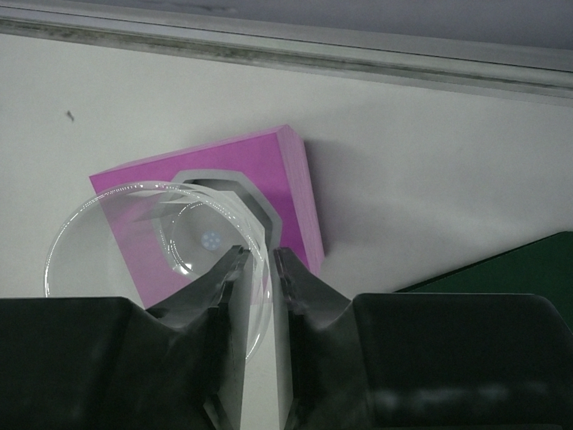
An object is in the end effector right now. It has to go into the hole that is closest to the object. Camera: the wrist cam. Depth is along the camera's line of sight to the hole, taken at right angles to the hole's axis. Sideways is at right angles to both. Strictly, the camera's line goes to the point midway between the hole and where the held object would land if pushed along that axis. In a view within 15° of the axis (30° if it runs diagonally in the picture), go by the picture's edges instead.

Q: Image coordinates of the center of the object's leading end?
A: x=211, y=239
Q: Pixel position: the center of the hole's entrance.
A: x=215, y=232
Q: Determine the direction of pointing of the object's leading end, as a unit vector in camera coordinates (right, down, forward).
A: [0.01, -0.16, 0.99]
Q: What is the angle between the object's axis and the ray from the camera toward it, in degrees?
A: 18°
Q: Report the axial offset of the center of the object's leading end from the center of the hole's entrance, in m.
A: 0.0089 m
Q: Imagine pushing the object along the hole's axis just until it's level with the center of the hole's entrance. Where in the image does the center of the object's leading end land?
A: x=216, y=234
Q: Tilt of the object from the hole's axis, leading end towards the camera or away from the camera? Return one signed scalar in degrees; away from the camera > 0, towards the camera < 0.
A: +13
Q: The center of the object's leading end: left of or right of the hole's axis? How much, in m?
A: right, 0.0009 m
